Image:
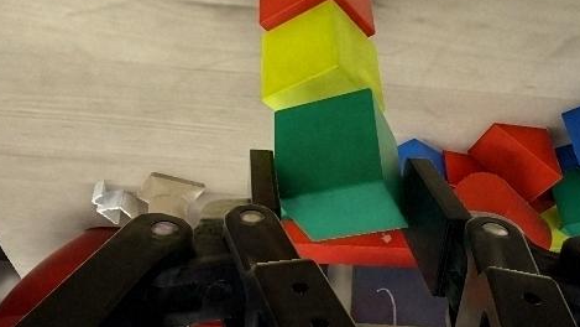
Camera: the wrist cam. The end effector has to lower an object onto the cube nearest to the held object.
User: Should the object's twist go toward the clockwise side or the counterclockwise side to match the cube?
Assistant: counterclockwise

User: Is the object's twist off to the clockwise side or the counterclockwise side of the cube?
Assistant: clockwise

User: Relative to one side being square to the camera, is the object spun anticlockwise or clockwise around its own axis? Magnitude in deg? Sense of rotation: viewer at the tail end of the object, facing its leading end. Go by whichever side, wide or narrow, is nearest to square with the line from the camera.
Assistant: 16 degrees anticlockwise

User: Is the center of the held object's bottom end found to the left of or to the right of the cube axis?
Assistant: Right

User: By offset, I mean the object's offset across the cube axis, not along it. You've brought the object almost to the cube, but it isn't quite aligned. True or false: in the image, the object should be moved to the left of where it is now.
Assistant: True

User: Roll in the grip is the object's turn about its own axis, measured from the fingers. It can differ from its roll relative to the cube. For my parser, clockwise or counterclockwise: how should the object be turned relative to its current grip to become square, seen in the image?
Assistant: clockwise

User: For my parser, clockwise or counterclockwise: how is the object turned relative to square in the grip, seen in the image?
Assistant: counterclockwise

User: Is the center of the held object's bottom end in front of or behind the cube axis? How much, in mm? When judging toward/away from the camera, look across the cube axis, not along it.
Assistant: 6.3 mm in front

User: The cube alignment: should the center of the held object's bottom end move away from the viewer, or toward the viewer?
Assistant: Away

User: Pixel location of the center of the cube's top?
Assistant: (324, 107)

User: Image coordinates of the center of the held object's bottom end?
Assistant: (336, 125)

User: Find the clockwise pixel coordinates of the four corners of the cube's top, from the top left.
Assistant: (260, 101), (337, 66), (387, 113), (312, 141)

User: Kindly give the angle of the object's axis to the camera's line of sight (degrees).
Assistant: 56

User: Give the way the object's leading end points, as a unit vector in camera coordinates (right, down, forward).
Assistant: [0.03, -0.81, 0.59]

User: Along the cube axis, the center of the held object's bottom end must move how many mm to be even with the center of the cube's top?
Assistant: 11.5 mm

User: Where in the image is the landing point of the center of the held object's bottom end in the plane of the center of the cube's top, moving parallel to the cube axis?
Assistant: (334, 94)

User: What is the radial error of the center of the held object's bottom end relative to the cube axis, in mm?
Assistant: 7.2
